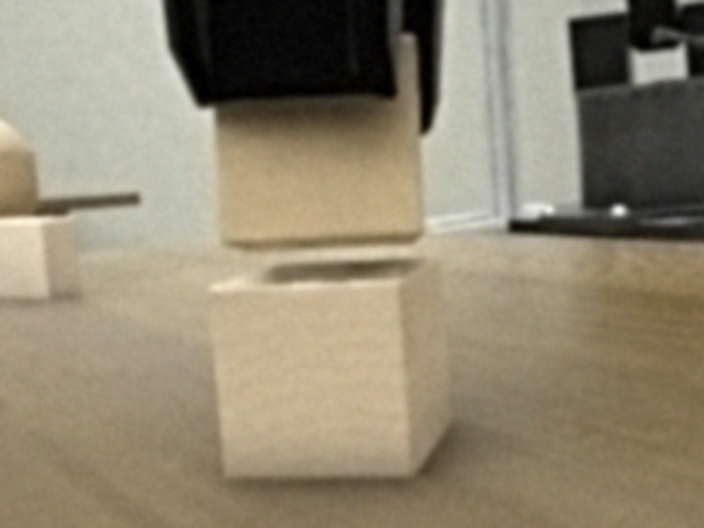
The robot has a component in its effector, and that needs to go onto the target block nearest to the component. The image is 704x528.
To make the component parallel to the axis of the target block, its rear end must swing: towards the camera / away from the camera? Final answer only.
towards
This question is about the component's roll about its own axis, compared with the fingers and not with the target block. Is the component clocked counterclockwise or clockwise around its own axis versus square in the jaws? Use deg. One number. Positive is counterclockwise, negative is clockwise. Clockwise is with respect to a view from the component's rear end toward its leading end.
12
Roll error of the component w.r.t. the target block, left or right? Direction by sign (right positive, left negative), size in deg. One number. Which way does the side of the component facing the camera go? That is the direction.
16
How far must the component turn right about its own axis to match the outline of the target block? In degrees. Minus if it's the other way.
-16
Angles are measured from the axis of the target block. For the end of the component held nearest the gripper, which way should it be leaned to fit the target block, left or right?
left
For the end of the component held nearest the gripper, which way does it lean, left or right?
right
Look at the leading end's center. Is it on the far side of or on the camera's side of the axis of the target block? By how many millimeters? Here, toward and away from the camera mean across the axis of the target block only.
Can't tell exactly from this view: probably between 10 mm to the camera's side and 3 mm to the far side. I'd look again from closer, or from another side.
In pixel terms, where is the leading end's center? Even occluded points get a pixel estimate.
(328,245)
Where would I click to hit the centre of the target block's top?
(332,270)
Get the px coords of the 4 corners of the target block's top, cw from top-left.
(204,287), (278,263), (441,256), (400,279)
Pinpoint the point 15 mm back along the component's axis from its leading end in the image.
(323,146)
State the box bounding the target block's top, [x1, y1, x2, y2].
[204, 256, 441, 287]
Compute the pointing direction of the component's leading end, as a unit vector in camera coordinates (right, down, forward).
[0.05, 1.00, -0.02]
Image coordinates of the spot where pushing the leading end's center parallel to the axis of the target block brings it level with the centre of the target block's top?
(330,271)
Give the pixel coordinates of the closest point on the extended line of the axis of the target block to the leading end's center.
(330,244)
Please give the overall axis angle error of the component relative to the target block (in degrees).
8
